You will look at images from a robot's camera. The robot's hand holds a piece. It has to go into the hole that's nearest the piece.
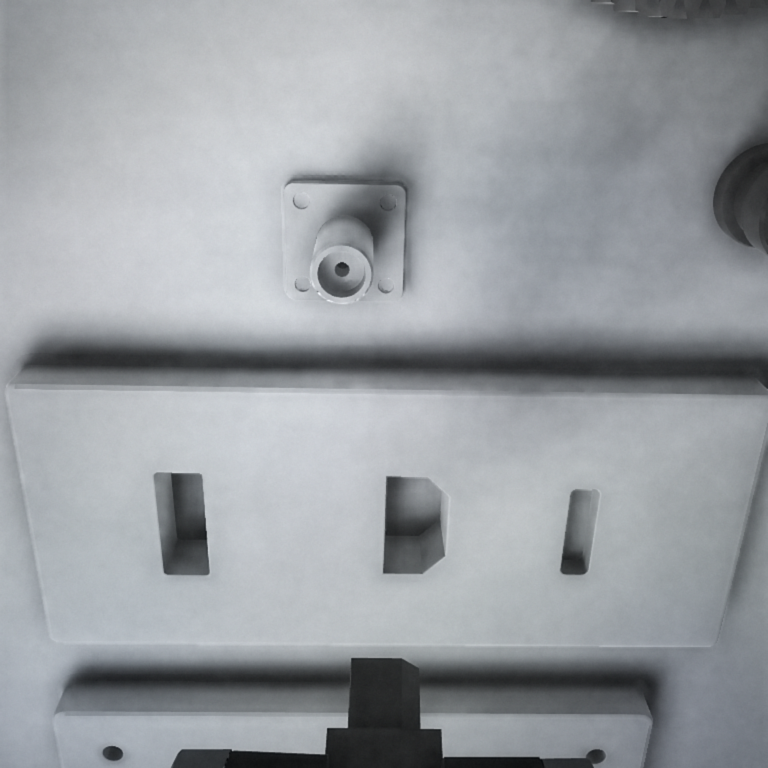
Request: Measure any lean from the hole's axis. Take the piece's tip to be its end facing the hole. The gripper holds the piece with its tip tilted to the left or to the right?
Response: The tip is tilted to the right.
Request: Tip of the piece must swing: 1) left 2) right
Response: 1
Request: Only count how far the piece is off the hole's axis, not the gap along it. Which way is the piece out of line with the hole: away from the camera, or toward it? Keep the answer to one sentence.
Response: It is out of line away from the camera.
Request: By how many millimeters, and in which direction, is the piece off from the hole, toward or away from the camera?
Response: 1 mm away from the camera
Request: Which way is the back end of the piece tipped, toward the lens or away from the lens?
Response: Away from the lens
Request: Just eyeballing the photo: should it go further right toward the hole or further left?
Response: It should go further right.
